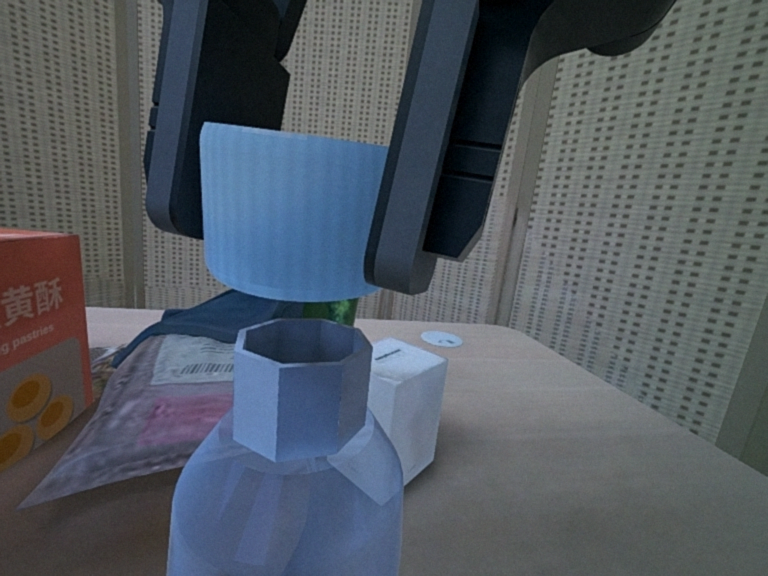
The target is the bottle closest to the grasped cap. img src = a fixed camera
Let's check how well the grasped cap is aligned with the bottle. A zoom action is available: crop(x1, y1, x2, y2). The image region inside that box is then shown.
crop(100, 40, 490, 430)
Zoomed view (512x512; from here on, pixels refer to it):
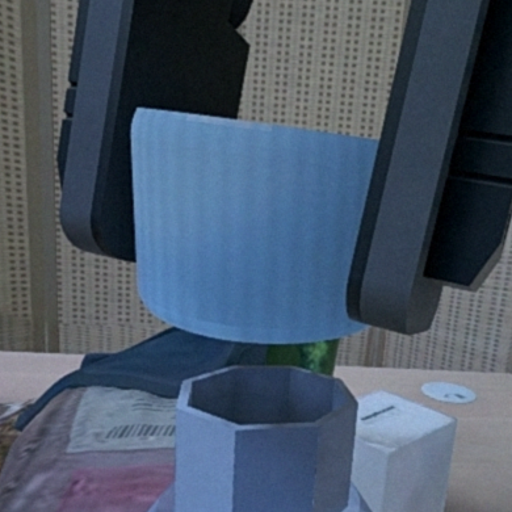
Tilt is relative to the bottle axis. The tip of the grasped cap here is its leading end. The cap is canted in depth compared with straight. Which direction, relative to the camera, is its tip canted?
Away from the camera
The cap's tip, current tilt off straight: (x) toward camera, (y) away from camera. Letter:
y
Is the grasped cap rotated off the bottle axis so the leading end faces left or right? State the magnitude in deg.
Right, 0.9°
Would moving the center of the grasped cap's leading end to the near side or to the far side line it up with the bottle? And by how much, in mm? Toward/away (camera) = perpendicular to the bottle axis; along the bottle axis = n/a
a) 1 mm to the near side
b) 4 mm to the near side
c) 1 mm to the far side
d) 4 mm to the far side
d
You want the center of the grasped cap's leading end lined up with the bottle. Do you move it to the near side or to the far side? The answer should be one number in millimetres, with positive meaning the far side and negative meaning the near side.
4
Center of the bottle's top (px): [269, 391]
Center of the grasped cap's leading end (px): [271, 294]
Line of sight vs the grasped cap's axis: 70.6°
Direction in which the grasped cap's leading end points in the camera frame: [-0.12, 0.92, 0.38]
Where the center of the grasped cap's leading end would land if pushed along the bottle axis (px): [265, 400]
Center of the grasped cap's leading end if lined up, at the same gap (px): [275, 291]
